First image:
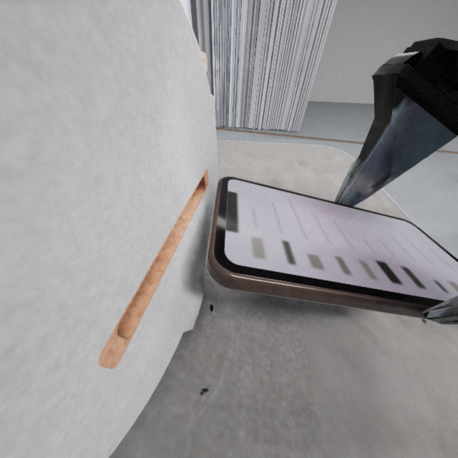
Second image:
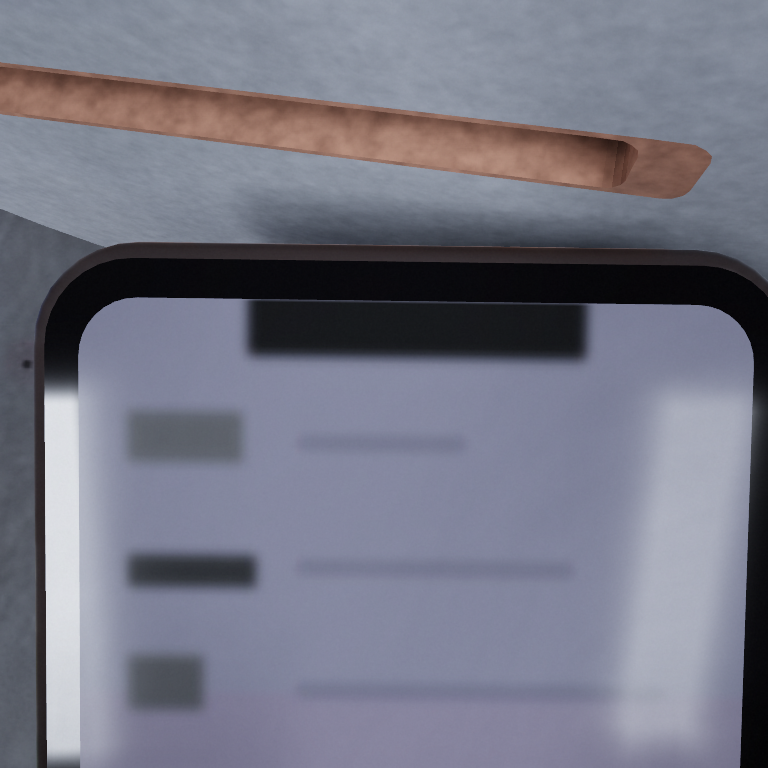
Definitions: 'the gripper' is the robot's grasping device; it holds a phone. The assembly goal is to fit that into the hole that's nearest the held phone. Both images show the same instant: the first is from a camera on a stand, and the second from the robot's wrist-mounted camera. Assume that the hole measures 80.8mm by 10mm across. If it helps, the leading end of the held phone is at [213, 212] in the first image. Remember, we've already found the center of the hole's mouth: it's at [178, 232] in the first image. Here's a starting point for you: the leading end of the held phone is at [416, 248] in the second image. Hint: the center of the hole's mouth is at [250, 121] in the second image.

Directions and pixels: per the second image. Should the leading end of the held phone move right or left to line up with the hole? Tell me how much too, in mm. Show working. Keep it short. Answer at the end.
Leading end at [416, 248], hole at [250, 121]
Gap along the axis ≈ 10.1 mm
Pushed straight in, it lands at [432, 162]
Its miss has a component of 187.0 px right
Scale that way ≈ 9.24 px/mm
Offset = 187.0 / 9.24 = 20.2 mm
=> 20.2 mm left

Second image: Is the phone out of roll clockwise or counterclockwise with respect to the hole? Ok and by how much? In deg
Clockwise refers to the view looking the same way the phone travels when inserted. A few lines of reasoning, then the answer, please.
Across its leading end, its midline runs from [97, 244] to [733, 253]
Matched to the hole, that would run from [114, 250] to [751, 247]
So it's rolled about 7° clockwise
=> 7 degrees clockwise

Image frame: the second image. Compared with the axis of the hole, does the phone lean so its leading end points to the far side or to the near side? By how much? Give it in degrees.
10 degrees to the near side

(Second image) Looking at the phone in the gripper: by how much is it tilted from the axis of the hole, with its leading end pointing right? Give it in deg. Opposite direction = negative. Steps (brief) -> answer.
Leading end at [416, 248]
50 mm back along its center line: [409, 702]
If it were straight, that would be at [326, 732]
The difference has a component of 91.9 px right
At about 9.45 px/mm, that's 91.9 / 9.45 = 9.7 mm
Its tail end leans asin(9.7 / 50) = 11° that way, so its leading end points left
=> -11
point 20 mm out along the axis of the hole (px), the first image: [223, 239]
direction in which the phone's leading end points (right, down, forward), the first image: [-0.97, -0.20, -0.14]
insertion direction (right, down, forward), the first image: [-0.98, -0.16, 0.11]
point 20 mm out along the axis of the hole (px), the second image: [209, 297]
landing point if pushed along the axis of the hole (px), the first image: [194, 209]

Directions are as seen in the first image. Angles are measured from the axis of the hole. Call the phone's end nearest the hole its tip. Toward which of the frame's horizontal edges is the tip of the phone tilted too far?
Toward the top edge
